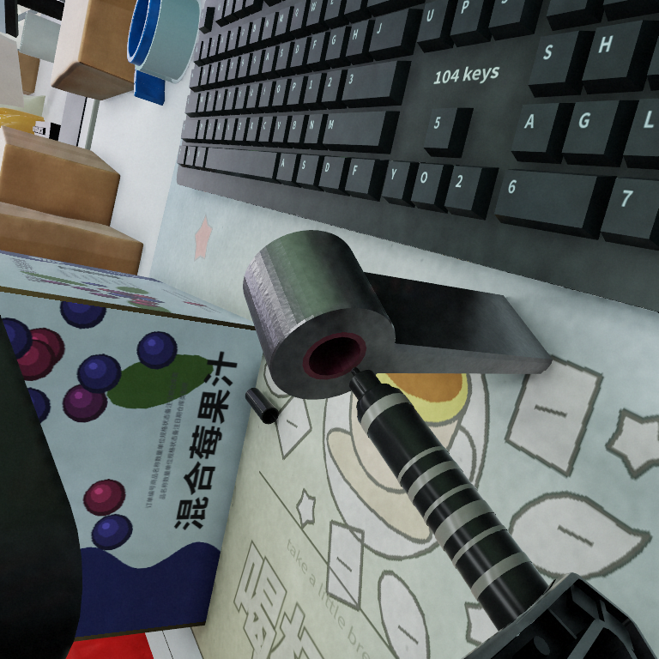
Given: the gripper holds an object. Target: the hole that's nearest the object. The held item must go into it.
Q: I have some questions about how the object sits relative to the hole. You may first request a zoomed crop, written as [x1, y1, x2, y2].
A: [240, 290, 480, 530]
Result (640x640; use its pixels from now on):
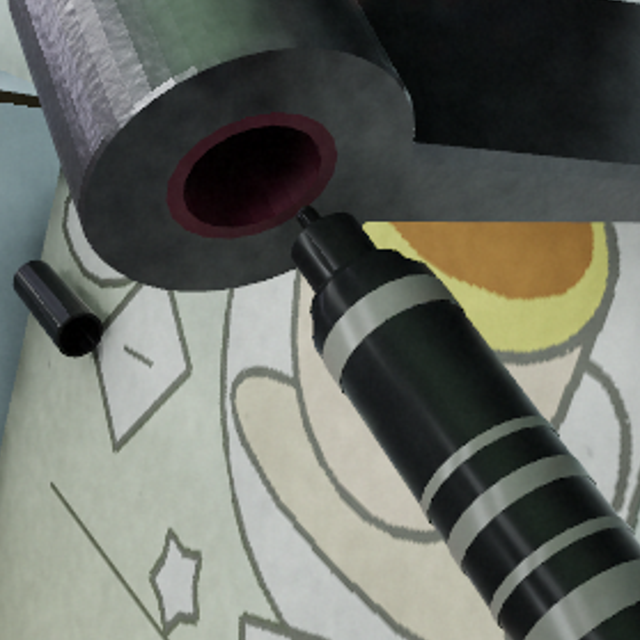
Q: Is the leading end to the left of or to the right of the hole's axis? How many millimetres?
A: 3.0 mm right
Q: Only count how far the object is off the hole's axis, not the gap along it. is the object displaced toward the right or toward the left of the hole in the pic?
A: toward the right
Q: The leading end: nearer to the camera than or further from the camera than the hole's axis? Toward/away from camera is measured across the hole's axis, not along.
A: further
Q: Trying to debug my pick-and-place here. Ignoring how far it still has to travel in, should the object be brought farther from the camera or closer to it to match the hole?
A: Closer
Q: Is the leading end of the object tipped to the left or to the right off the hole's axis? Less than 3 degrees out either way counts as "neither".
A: left
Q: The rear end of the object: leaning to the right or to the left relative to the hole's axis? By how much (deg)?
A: 8.9 degrees right
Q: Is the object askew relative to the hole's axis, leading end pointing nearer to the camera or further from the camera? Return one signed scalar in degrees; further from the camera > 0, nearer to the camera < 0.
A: -2.8
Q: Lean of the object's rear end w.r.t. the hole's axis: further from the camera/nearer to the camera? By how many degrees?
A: 2.8 degrees further
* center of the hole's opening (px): [252, 177]
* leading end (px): [302, 209]
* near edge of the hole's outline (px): [232, 134]
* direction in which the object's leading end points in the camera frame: [-0.46, -0.64, 0.62]
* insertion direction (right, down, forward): [-0.31, -0.68, 0.66]
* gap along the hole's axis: 2.7 mm
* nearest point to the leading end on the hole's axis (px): [262, 199]
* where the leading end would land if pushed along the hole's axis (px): [292, 188]
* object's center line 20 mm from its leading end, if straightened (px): [381, 380]
